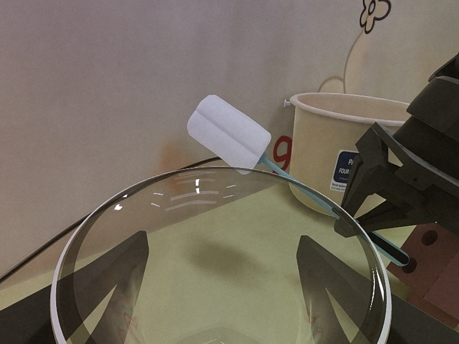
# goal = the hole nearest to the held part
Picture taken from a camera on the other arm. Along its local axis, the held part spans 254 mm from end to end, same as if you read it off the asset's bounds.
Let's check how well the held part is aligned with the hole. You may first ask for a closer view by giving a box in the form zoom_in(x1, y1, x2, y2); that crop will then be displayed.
zoom_in(359, 200, 459, 300)
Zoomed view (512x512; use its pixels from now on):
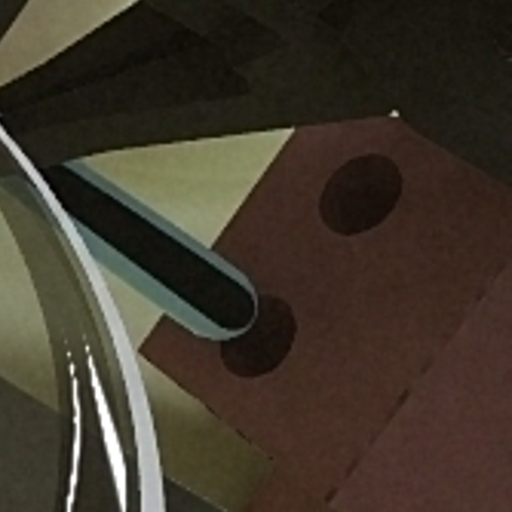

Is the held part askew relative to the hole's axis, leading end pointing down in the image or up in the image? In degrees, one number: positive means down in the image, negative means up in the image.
4

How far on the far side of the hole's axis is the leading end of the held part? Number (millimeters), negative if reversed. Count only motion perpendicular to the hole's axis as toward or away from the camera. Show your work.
Leading end at (241, 320), hole at (256, 336)
Gap along the axis ≈ 7.8 mm
Pushed straight in, it lands at (276, 341)
Its miss has a component of 19.2 px toward the camera
Scale that way ≈ 4.39 px/mm
Offset = 19.2 / 4.39 = 4.4 mm
Answer: -4.4
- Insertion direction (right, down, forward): [0.85, 0.52, -0.03]
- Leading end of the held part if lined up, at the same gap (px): (222, 315)
